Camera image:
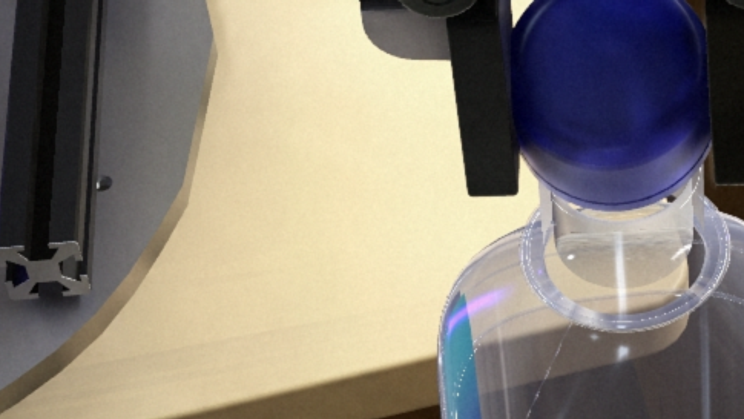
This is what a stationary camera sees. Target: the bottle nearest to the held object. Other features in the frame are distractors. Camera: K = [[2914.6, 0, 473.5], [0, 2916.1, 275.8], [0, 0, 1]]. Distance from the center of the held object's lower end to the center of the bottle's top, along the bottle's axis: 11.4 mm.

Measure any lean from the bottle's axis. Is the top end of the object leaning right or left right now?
Left
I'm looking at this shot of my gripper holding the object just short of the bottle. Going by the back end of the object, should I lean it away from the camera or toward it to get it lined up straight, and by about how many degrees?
Away from the camera, 25°
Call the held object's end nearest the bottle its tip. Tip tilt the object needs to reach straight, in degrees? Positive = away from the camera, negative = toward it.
-25°
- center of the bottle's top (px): [620, 166]
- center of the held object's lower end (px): [614, 112]
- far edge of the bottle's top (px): [617, 104]
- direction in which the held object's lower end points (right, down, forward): [0.10, 0.25, 0.96]
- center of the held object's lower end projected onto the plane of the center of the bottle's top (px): [617, 163]
